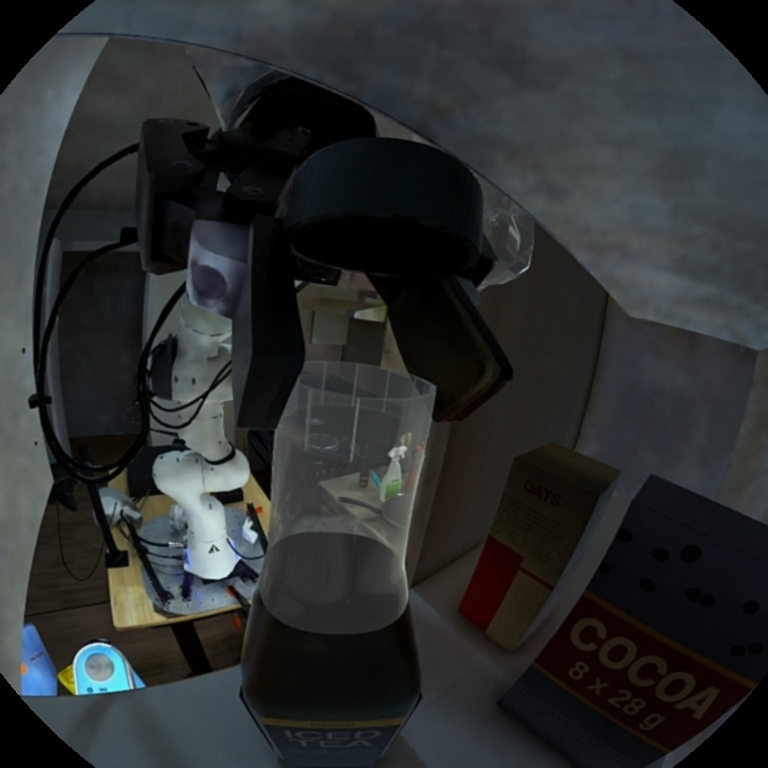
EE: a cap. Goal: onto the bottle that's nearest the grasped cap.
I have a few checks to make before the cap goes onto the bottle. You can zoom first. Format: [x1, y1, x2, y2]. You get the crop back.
[130, 130, 530, 530]
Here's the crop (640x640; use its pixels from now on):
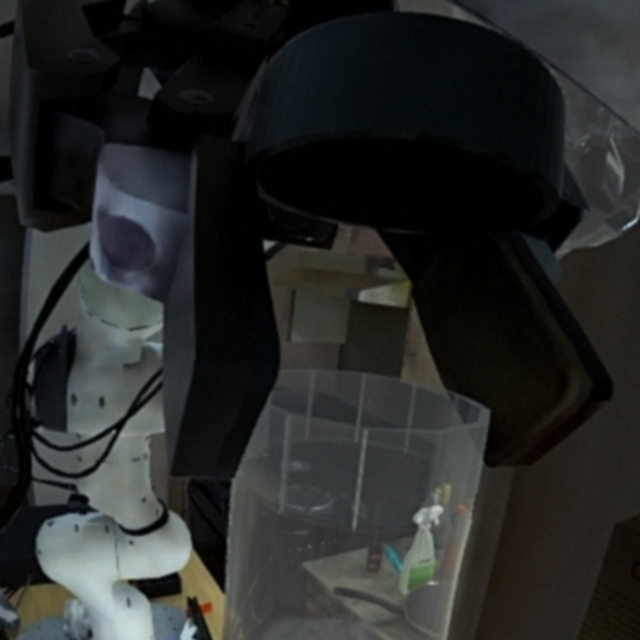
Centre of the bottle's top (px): (364, 394)
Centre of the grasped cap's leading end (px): (400, 196)
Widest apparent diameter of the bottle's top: 253 px
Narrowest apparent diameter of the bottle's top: 57 px
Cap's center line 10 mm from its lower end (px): (407, 128)
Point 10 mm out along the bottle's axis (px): (374, 321)
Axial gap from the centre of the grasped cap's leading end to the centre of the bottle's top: 26.9 mm
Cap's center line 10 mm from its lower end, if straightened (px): (411, 124)
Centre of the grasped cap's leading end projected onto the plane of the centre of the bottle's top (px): (371, 398)
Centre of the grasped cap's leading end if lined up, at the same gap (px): (391, 198)

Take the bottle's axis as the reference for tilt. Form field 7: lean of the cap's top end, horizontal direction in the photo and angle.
Left, 2°

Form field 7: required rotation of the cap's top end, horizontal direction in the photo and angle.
Right, 2°

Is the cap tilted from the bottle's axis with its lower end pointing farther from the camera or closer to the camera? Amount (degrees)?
8 degrees closer

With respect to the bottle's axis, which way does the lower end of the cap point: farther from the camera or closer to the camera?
Closer

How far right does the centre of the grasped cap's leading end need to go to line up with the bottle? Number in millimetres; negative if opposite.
-1.0

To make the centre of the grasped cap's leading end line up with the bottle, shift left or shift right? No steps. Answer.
Left

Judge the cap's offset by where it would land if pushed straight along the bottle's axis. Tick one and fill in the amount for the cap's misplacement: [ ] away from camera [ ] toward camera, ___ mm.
Toward camera, 2.1 mm

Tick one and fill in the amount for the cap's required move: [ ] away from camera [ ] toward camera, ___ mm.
Away from camera, 2.1 mm
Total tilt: 8 degrees
